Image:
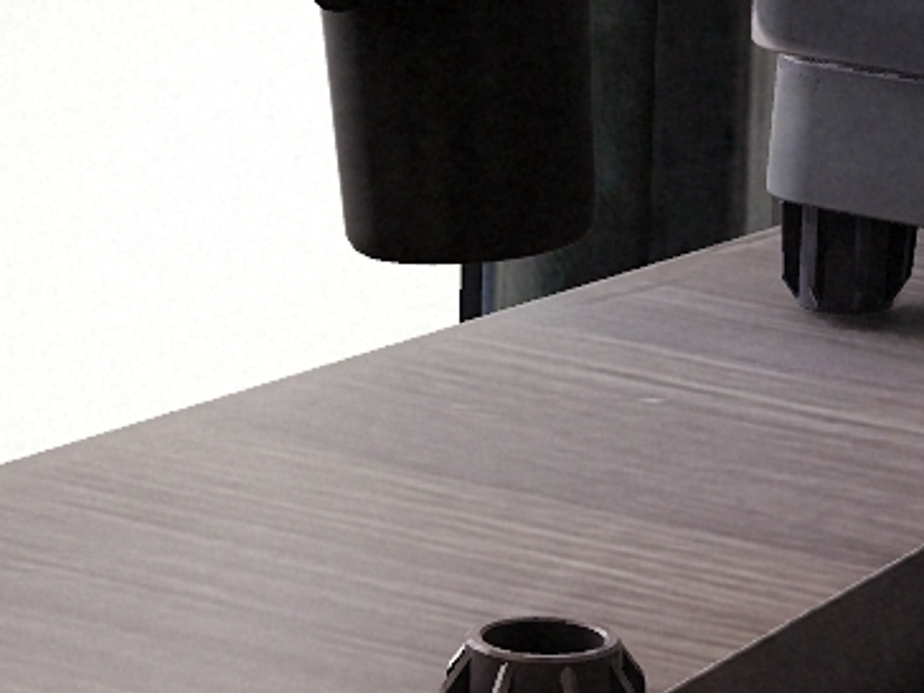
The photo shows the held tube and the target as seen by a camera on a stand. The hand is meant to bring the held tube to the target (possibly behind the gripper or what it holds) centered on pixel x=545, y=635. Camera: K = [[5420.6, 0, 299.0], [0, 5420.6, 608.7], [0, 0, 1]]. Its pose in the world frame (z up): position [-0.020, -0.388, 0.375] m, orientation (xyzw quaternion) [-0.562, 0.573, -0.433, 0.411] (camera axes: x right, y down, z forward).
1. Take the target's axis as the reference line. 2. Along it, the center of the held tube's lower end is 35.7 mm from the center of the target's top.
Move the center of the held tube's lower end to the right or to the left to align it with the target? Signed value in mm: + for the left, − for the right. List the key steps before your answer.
Bottom at [471, 241], target at [545, 635]
Gap along the axis ≈ 35.7 mm
Pushed straight on, it lands at [461, 621]
Its miss has a component of 83.6 px to the left
Scale that way ≈ 10.94 px/mm
Offset = 83.6 / 10.94 = 7.6 mm
So: -7.6

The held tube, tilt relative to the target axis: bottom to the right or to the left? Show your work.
Bottom at [471, 241]
20 mm back along its center line: [456, 20]
If it were straight, that would be at [477, 21]
The difference has a component of 20.7 px to the left
At about 11.25 px/mm, that's 20.7 / 11.25 = 1.8 mm
Its back end leans asin(1.8 / 20) = 5° that way, so its bottom points to the right
So: Right

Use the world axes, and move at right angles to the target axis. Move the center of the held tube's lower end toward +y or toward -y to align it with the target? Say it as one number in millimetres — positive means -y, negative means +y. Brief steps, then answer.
Move to the right ≈ 7.6 mm, along [-0.07, -1.00, 0.00]
Move further from the camera ≈ -3.6 mm, along [1.00, -0.07, 0.00]
y: 7.6 × -1.0 + -3.6 × -0.07 = -7.3 mm
So: 7.3

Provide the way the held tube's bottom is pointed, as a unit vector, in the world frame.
[-0.03, -0.09, -1.00]

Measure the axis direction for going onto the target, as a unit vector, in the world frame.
[0.00, 0.00, -1.00]

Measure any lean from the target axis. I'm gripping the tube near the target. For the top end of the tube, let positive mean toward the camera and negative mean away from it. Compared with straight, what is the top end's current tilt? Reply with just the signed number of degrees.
-2

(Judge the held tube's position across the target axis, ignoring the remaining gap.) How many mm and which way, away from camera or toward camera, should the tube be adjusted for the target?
3.6 mm toward the camera.

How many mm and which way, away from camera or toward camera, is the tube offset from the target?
3.6 mm away from the camera.
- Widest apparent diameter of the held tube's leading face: 252 px
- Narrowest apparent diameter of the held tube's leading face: 49 px
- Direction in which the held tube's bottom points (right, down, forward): [0.07, 0.96, 0.26]
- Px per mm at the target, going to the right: 11.0
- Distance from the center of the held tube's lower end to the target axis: 8.4 mm
